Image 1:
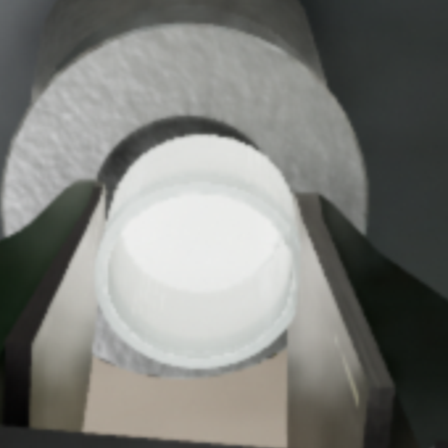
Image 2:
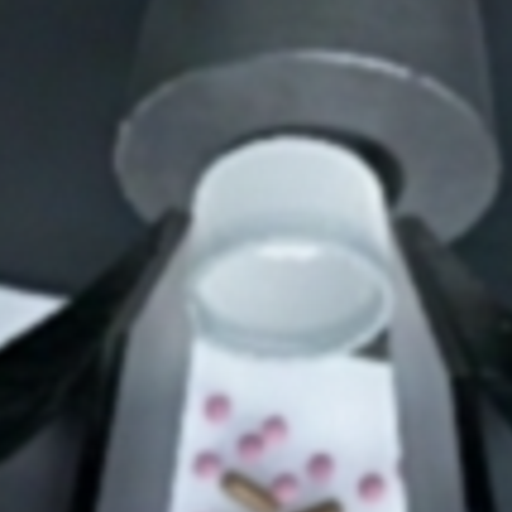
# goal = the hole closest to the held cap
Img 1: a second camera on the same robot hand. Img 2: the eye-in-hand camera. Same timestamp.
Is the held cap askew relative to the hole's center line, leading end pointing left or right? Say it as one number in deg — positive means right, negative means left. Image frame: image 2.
-2
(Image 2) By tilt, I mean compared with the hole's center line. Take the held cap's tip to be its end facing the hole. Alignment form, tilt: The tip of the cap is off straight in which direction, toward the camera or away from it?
The tip is off straight by 8° away from the camera.
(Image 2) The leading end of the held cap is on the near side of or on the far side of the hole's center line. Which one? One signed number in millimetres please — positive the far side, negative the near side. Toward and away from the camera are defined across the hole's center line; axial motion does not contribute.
0
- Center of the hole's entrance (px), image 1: (184, 206)
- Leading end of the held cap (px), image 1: (202, 215)
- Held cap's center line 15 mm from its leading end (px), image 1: (200, 257)
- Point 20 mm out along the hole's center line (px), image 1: (185, 245)
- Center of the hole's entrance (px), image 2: (307, 184)
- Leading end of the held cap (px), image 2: (289, 199)
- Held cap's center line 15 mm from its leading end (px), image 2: (287, 273)
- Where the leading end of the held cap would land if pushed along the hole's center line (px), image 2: (290, 182)
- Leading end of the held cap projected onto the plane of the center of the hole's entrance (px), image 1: (201, 208)
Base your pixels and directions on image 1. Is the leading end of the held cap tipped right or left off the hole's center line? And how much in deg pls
3° right
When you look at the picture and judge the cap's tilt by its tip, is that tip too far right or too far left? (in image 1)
The tip is too far right.
